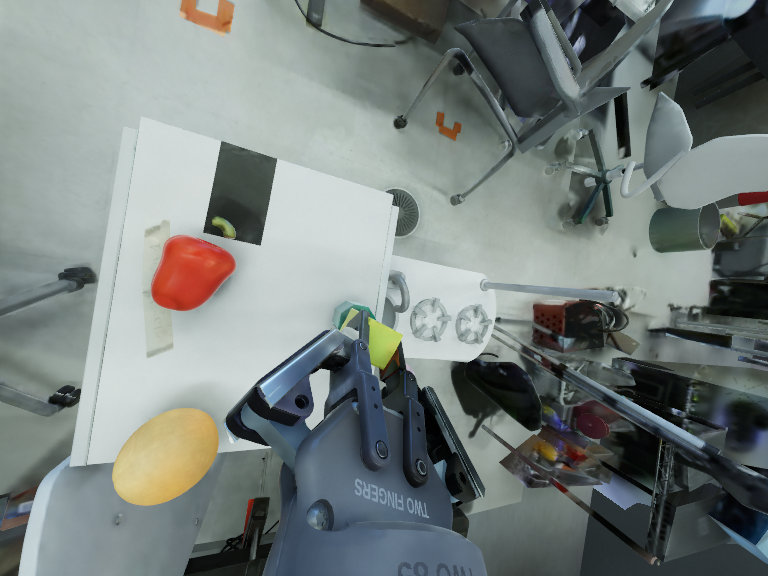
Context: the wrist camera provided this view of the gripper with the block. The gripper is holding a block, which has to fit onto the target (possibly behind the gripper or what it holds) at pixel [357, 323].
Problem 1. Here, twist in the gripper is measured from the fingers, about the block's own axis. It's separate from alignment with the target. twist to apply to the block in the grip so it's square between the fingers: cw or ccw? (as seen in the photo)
cw

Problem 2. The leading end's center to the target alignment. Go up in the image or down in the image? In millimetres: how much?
up, 2.6 mm

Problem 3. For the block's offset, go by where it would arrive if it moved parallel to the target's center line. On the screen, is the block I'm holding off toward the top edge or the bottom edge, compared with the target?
bottom

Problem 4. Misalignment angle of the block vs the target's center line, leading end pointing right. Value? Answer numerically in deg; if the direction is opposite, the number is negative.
0

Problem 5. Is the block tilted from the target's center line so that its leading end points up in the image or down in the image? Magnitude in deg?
0°

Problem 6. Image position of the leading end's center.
[357, 328]

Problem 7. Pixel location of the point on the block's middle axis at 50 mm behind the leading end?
[374, 341]

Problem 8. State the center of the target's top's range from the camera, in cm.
24.4 cm

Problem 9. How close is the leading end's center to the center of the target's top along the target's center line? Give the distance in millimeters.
Can't tell exactly at this size: probably 0 to 19 mm. A closer look would help.

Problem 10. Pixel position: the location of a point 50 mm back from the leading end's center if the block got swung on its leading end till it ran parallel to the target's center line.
[374, 342]

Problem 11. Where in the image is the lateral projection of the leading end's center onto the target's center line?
[360, 325]
